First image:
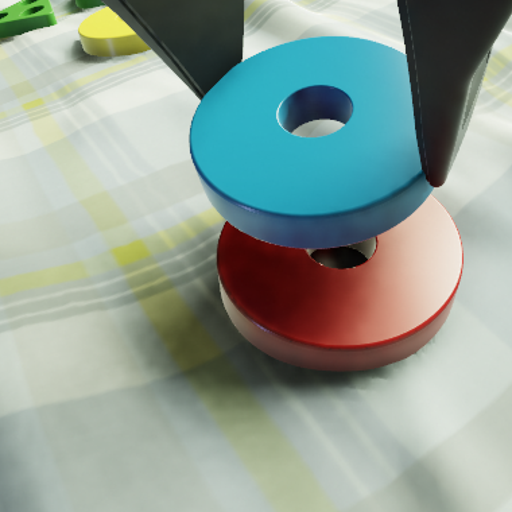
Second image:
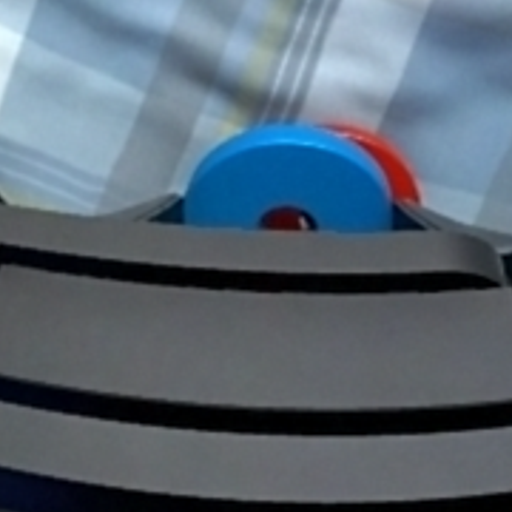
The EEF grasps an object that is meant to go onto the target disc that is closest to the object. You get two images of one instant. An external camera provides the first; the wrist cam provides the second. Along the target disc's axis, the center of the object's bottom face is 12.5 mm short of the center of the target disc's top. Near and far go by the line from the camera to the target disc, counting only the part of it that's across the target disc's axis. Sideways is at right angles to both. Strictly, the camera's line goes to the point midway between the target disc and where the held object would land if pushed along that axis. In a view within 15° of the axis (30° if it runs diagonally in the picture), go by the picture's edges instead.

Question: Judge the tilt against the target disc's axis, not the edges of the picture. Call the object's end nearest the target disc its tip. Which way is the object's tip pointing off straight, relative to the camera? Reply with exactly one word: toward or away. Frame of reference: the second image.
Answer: toward
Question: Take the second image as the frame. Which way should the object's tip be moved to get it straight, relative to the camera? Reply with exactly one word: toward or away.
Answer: away
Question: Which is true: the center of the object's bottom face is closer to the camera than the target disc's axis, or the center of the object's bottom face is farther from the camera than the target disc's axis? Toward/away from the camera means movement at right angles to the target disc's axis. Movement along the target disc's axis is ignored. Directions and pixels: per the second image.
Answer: Closer
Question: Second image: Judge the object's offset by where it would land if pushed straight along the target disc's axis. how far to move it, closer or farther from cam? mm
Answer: farther, 7.7 mm
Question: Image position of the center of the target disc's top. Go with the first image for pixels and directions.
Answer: (340, 240)
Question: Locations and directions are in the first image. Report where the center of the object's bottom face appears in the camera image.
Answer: (320, 144)
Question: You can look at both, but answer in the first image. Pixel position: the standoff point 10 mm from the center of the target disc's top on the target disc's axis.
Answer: (342, 196)
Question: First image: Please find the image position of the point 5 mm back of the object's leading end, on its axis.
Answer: (317, 123)
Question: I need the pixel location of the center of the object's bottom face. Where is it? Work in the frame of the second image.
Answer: (288, 210)
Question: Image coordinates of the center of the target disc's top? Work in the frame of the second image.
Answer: (327, 219)
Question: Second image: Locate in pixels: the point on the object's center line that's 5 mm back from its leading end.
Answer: (287, 223)
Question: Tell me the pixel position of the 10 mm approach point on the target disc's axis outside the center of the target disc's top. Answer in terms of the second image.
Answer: (328, 236)
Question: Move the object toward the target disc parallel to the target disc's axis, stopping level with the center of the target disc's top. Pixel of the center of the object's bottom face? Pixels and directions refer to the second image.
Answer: (289, 190)
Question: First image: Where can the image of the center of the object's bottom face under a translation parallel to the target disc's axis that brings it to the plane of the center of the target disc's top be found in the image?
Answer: (321, 198)
